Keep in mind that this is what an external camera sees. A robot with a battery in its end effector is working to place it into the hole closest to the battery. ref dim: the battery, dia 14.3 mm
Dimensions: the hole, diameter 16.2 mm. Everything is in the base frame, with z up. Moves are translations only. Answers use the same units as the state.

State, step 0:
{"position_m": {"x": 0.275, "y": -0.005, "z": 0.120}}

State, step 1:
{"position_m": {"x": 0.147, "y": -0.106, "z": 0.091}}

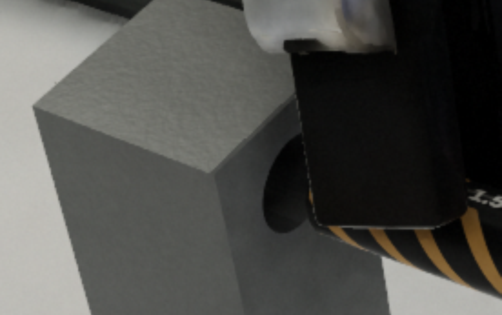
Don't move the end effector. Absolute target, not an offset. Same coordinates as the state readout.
{"x": 0.147, "y": -0.106, "z": 0.091}
